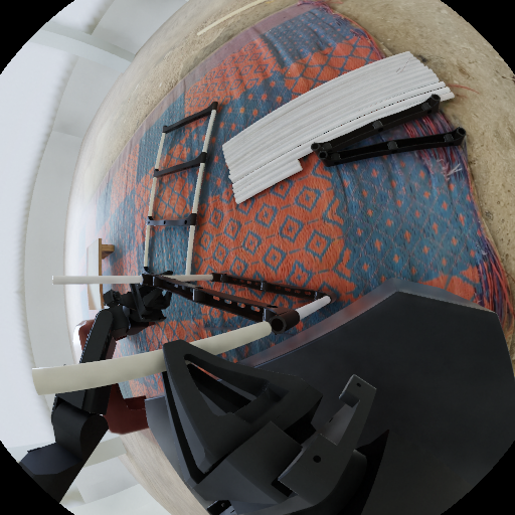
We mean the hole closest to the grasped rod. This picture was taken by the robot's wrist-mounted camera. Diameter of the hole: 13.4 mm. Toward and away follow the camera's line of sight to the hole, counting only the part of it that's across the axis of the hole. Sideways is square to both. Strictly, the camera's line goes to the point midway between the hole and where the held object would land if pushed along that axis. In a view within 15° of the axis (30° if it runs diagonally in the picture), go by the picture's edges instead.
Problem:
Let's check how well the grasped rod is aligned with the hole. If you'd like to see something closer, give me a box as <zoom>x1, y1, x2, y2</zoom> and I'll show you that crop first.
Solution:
<zoom>220, 260, 330, 370</zoom>
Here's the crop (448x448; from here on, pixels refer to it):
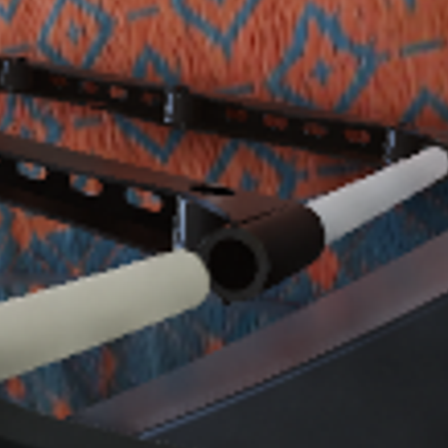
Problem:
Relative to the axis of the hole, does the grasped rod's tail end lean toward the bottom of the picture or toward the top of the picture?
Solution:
Up
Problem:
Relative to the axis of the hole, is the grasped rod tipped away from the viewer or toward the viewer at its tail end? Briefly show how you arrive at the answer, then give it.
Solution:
If it were straight, the grasped rod would be seen about 35° from end-on
It's seen about 40° from end-on
Its tail end leans 40 - 35 = 5° away from the viewer, so its leading end points toward the viewer
Answer: Away
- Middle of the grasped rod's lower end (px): x=184, y=278
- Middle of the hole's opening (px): x=232, y=264
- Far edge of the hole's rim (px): x=211, y=274
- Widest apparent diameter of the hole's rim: 55 px
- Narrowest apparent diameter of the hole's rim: 47 px
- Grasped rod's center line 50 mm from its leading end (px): x=15, y=336
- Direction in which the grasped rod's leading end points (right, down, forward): [0.63, 0.03, 0.78]
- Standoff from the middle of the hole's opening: 22.0 mm
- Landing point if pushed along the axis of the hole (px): x=232, y=257
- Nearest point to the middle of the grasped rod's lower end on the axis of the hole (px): x=184, y=286
